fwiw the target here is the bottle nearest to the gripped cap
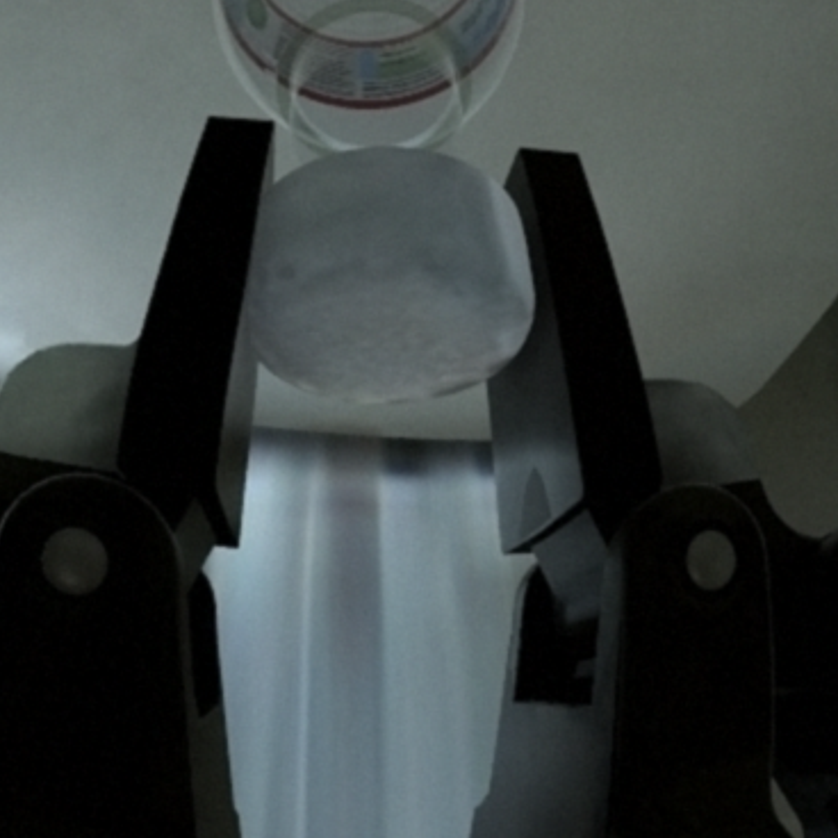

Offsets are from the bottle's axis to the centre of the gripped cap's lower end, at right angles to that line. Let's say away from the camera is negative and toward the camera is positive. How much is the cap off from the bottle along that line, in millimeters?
-1.6 mm

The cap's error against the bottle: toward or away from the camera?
Away

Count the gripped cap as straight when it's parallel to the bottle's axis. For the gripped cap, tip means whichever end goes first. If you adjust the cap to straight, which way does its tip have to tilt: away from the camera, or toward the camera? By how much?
Away from the camera, 5 degrees

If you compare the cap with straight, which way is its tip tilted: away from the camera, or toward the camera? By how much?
Toward the camera, 5 degrees
